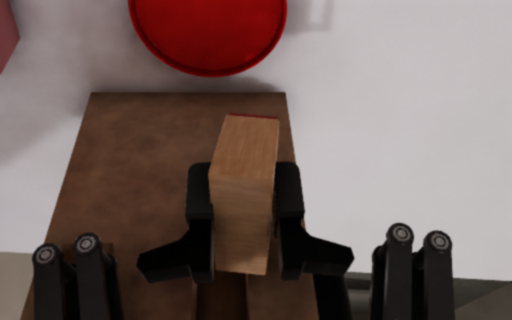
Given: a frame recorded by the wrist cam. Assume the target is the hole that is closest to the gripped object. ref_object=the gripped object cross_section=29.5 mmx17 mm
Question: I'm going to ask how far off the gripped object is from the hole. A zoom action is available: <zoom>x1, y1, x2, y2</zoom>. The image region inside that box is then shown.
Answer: <zoom>100, 80, 340, 320</zoom>
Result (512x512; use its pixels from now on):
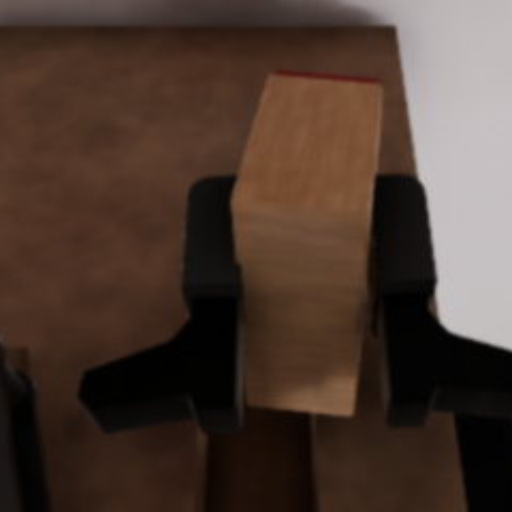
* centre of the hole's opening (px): (256, 428)
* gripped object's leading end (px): (311, 337)
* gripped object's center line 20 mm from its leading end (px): (312, 257)
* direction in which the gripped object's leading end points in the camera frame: [-0.02, 0.75, 0.66]
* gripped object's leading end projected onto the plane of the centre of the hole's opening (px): (310, 361)
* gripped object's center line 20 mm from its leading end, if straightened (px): (315, 277)
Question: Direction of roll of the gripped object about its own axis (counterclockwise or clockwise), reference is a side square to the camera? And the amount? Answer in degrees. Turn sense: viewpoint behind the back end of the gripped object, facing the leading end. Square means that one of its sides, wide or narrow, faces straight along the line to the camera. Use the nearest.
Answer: 7° clockwise
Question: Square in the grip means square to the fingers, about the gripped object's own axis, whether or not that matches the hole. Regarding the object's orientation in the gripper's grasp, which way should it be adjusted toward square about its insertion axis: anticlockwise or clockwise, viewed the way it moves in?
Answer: Anticlockwise
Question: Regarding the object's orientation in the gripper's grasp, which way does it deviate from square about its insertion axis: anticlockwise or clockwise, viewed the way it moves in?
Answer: Clockwise
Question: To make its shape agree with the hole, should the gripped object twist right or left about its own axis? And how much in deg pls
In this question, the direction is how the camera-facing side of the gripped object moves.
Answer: 10° right
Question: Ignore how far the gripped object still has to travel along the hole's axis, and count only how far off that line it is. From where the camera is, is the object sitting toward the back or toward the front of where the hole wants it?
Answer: back
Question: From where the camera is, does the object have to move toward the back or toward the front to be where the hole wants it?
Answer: front
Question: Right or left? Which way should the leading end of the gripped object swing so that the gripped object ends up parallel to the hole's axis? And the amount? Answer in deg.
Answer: 1° left
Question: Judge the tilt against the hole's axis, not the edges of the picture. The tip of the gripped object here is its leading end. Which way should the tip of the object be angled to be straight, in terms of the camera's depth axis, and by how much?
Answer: Away from the camera, 11°
